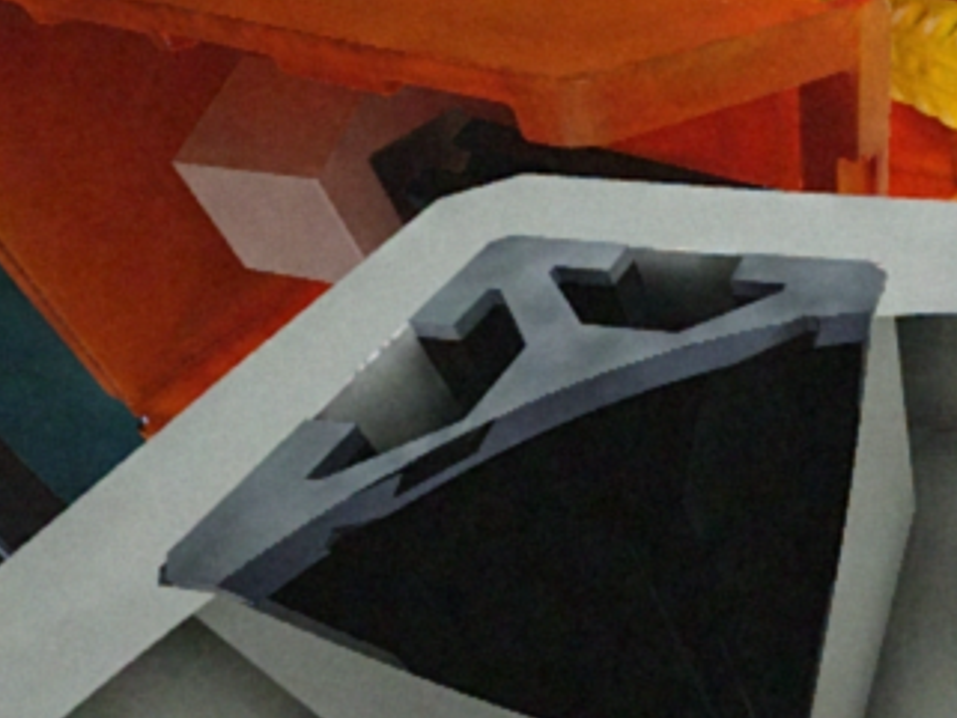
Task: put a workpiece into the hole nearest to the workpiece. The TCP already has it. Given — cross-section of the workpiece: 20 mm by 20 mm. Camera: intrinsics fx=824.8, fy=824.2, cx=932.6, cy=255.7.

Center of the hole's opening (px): x=440, y=179
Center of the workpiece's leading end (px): x=471, y=188
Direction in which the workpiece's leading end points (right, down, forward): [-0.92, -0.23, 0.33]
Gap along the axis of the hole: 3.4 mm
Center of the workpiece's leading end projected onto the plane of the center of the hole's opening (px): x=457, y=186
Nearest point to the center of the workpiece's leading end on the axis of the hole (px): x=454, y=181

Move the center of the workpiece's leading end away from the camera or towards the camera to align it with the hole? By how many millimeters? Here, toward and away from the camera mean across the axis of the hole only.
Towards, 3.8 mm

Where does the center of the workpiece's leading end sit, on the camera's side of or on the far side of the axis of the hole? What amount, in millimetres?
Far side, 3.8 mm

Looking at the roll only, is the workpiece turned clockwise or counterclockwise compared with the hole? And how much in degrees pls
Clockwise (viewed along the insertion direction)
Counterclockwise, 18 degrees

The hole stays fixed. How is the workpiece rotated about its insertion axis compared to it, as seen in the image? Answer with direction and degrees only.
counterclockwise 18 degrees

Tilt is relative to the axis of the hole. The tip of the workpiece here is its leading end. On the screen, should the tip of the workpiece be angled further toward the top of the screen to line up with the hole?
No
